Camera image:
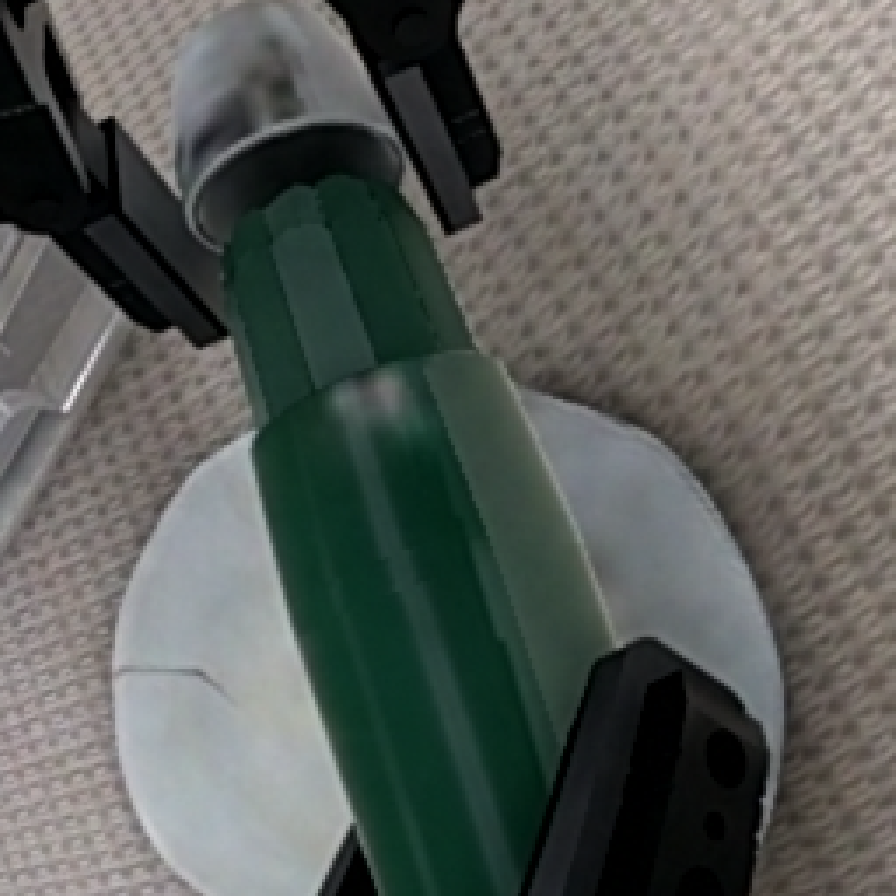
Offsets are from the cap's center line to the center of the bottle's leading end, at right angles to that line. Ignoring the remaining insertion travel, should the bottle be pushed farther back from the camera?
Yes.
